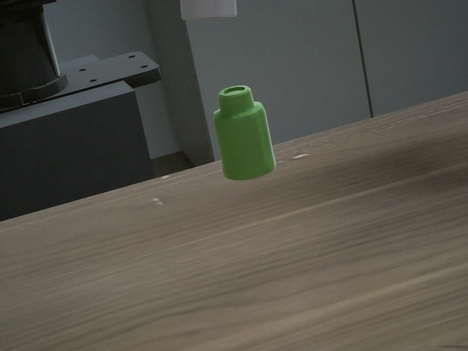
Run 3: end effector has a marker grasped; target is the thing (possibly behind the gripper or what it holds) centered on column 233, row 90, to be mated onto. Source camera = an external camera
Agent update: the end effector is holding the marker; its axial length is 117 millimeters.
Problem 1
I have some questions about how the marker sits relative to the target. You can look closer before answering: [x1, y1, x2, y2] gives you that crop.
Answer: [120, 0, 290, 170]
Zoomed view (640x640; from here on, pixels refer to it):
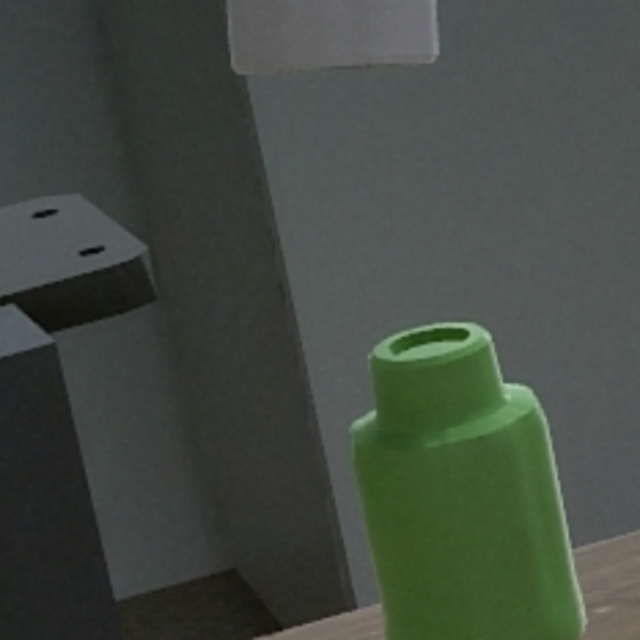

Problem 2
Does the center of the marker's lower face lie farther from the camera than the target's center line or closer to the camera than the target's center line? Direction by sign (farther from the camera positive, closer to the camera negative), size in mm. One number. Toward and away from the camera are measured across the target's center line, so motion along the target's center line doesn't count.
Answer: 1.3
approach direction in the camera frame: [0.19, 0.92, 0.34]
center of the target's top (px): (428, 341)

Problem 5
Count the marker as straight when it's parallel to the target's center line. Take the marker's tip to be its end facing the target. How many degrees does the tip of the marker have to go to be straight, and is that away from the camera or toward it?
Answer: 14°, away from the camera

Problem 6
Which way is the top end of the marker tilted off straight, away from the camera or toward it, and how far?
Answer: Away from the camera, 14 degrees

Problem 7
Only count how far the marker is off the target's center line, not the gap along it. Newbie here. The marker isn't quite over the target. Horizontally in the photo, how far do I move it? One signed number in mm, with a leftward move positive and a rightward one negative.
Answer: -3.1 mm

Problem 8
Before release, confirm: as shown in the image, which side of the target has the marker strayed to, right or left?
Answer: Left
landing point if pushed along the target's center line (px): (391, 344)
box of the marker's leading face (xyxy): [232, 61, 439, 74]

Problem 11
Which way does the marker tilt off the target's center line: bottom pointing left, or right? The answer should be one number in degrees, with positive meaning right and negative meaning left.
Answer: -8

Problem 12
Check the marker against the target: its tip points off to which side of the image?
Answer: Left
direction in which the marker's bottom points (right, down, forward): [0.06, 0.99, 0.11]
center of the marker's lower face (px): (335, 68)
